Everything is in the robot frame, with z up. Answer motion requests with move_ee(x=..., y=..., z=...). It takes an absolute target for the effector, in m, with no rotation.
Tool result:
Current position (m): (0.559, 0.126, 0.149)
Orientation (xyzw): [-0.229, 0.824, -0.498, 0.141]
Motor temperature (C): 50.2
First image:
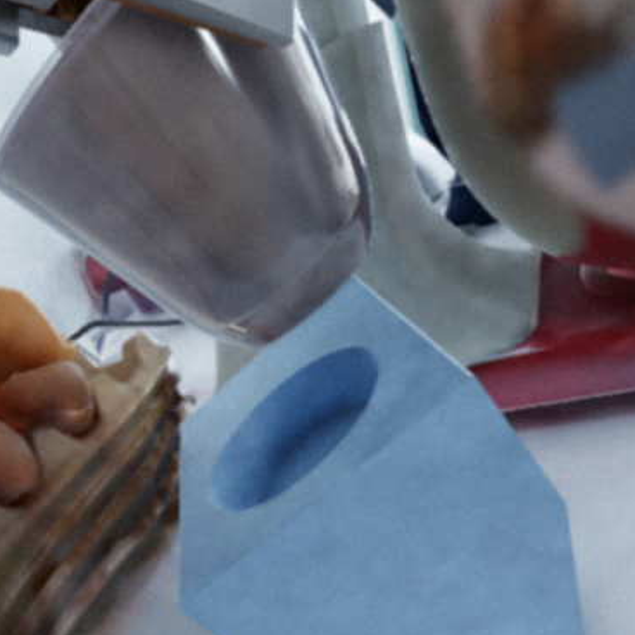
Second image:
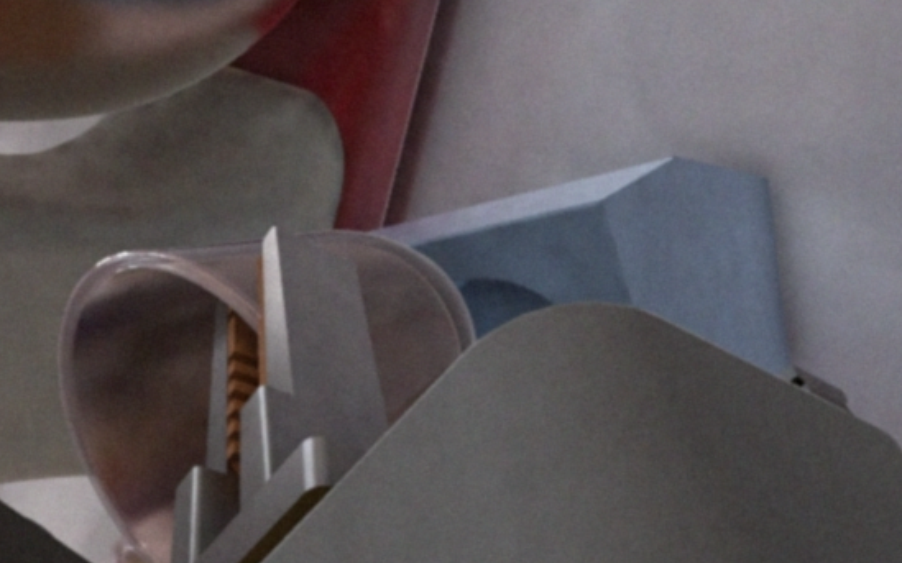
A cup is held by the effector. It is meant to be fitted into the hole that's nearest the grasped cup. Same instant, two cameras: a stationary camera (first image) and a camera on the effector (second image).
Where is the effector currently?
(0.559, 0.126, 0.149)
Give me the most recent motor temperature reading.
50.2 C
